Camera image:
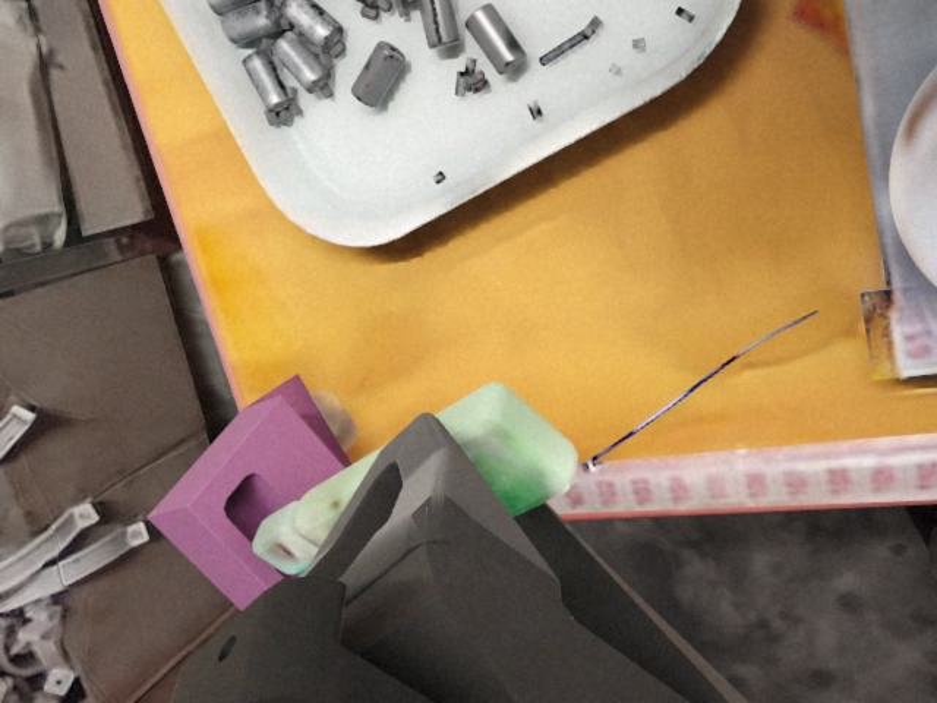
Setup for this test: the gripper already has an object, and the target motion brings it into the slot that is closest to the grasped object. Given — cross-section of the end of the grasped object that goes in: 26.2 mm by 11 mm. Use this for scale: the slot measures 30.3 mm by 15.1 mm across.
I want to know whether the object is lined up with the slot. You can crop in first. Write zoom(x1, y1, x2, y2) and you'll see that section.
zoom(70, 153, 620, 703)
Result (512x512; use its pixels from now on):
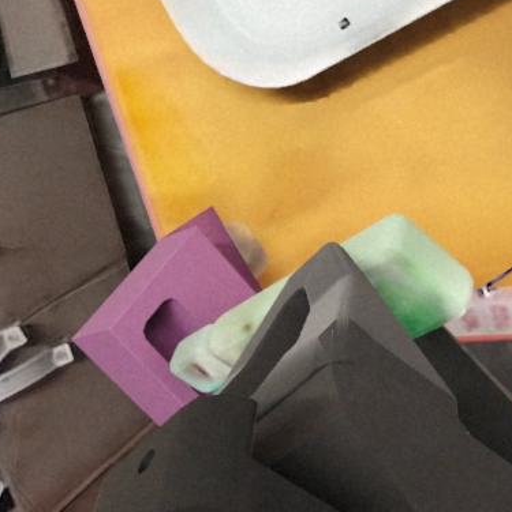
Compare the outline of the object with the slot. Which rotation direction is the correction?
Clockwise
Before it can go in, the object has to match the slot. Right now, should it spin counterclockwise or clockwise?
clockwise
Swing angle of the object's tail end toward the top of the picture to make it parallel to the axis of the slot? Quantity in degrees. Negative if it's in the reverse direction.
-11
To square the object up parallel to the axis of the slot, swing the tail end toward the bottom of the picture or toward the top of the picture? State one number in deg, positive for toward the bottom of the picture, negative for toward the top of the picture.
11
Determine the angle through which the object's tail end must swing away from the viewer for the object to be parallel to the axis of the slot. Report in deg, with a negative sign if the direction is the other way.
-2
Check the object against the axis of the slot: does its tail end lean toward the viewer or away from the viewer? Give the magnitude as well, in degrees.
2 deg away
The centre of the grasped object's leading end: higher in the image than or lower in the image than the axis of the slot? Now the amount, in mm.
8.8 mm lower
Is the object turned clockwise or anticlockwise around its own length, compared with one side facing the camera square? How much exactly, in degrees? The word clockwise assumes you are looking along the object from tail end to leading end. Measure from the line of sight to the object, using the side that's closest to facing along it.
35 deg anticlockwise
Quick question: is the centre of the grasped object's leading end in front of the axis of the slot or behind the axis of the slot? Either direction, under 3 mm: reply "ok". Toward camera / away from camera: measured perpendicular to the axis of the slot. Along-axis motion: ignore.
ok
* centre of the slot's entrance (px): (190, 350)
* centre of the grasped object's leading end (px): (207, 380)
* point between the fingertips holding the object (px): (364, 296)
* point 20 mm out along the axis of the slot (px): (234, 340)
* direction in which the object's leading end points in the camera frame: [-0.69, 0.44, 0.58]
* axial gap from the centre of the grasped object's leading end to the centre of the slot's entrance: 6.7 mm
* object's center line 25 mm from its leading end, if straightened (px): (266, 370)
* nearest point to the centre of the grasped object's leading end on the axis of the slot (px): (204, 347)
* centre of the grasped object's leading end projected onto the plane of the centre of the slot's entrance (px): (192, 382)
